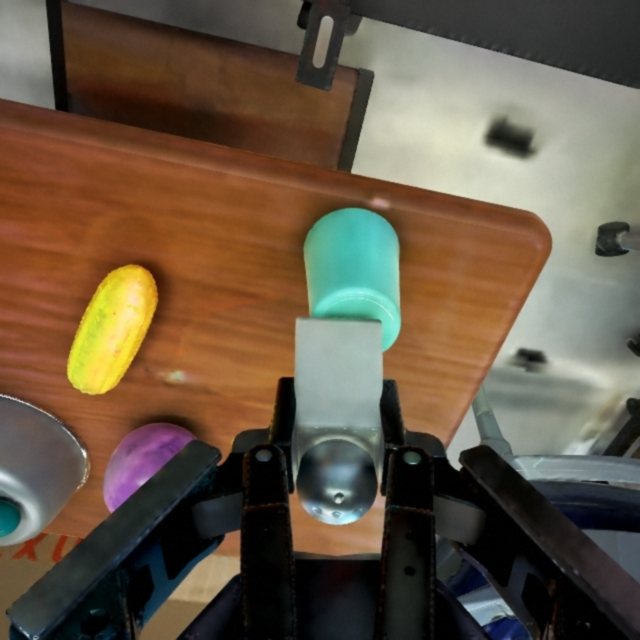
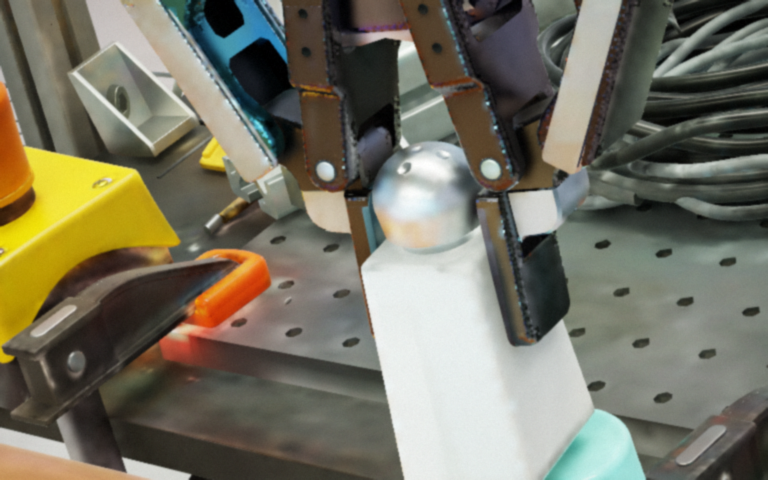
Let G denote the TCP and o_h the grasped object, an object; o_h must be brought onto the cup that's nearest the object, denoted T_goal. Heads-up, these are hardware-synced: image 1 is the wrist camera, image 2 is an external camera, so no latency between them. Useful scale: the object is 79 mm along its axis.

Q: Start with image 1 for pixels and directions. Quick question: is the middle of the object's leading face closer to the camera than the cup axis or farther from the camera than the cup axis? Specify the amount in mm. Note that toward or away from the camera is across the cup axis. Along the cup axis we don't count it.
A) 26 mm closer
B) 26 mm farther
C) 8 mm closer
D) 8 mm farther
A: D

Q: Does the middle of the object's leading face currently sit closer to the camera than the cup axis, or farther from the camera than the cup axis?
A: Farther

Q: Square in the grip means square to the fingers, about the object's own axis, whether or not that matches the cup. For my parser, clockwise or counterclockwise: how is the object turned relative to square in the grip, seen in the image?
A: clockwise

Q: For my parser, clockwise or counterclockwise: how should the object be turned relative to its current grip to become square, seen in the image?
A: counterclockwise

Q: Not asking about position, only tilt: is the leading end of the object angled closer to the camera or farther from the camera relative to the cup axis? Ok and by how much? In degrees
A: Farther, 0.9°

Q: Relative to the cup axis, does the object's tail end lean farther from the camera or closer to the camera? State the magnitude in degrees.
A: Closer, 0.9°

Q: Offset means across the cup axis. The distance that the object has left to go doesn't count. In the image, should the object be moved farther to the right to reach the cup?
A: Yes
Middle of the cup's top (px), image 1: (355, 328)
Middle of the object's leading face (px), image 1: (337, 350)
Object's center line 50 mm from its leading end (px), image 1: (337, 440)
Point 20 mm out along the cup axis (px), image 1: (357, 358)
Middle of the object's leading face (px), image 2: (501, 448)
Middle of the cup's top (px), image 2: (549, 448)
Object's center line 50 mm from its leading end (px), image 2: (449, 263)
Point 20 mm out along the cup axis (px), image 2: (529, 376)
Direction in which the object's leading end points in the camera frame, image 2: [0.25, 0.87, 0.43]
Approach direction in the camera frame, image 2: [0.25, 0.86, 0.45]
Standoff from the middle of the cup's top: 5 mm
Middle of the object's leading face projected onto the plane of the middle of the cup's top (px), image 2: (506, 466)
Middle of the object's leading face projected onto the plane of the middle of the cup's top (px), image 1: (337, 343)
